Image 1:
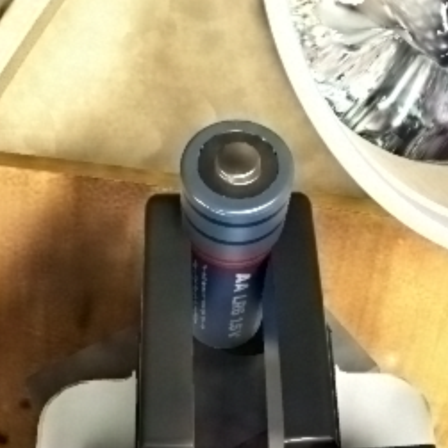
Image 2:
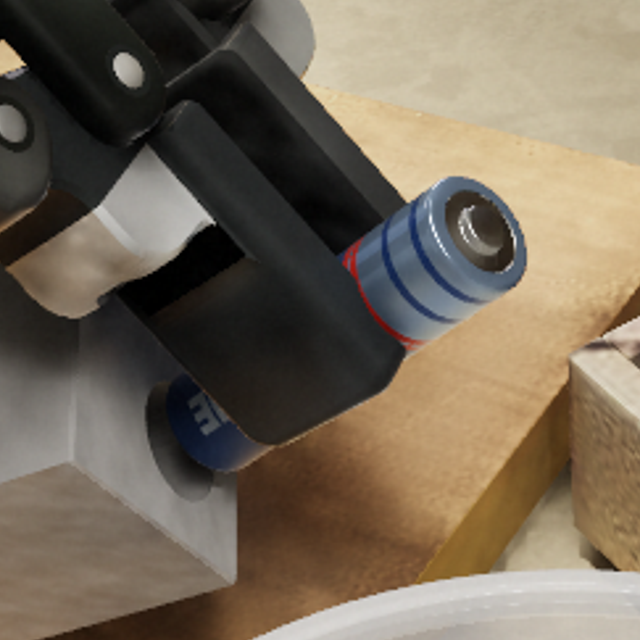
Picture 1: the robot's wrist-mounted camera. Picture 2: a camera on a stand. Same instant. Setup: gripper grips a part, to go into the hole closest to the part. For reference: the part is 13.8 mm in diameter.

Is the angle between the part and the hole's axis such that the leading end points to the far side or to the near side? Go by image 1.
far side
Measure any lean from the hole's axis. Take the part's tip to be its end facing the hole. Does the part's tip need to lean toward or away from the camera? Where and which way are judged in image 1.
It needs to lean toward the camera.
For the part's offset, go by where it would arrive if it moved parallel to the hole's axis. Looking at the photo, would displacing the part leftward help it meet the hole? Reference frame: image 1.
No
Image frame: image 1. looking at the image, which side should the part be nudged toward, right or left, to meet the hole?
right
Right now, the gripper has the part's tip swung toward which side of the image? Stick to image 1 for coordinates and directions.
Left
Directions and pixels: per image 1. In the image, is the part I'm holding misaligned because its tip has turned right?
No
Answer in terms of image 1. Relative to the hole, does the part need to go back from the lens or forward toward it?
Forward toward the lens, 1.6 mm.
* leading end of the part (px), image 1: x=223, y=313
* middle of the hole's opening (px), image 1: x=249, y=322
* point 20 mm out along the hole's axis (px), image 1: x=232, y=244
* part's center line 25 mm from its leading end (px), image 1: x=229, y=252
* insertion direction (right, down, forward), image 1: [0.20, 0.71, 0.67]
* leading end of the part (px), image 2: x=210, y=421
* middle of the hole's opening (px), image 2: x=180, y=441
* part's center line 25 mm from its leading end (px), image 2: x=338, y=330
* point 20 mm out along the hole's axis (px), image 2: x=326, y=394
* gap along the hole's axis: 2.4 mm
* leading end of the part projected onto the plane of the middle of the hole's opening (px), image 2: x=193, y=426
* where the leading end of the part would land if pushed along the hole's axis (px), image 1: x=225, y=321
